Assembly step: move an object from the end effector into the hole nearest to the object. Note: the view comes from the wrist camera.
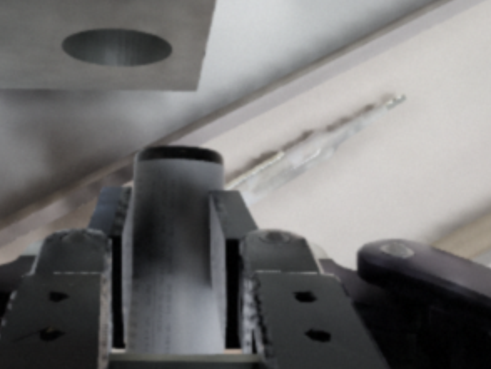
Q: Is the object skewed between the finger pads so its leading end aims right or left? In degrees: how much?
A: Right, 2°

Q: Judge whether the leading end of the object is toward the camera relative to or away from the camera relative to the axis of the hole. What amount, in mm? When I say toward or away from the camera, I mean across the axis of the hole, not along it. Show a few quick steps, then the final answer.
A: Leading end at (179, 152), hole at (117, 49)
Gap along the axis ≈ 25.8 mm
Pushed straight in, it lands at (180, 59)
Its miss has a component of 9.1 px away from the camera
Scale that way ≈ 1.22 px/mm
Offset = 9.1 / 1.22 = 7.5 mm
So: Away, 7.5 mm
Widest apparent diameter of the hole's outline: 111 px
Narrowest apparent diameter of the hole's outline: 38 px
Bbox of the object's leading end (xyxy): [136, 144, 223, 159]
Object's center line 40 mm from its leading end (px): (175, 313)
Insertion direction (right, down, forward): [0.02, -0.96, 0.29]
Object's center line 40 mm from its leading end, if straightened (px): (178, 313)
